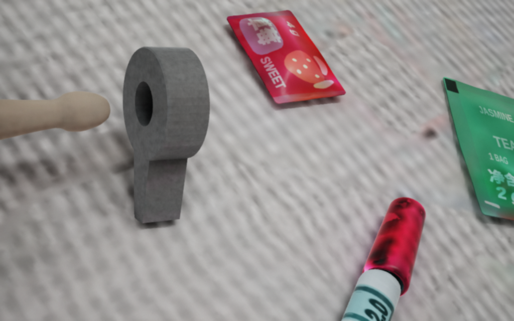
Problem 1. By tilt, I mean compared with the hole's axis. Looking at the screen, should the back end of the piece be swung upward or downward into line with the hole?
upward

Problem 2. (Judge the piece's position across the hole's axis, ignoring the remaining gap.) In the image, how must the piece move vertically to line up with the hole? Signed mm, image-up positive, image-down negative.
+1.1 mm

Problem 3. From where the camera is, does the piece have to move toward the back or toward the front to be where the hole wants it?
front

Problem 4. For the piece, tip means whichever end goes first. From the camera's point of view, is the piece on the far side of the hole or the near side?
The far side

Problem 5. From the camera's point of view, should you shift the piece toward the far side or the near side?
The near side

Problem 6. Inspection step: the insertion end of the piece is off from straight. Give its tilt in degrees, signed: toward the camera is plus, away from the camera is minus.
4°
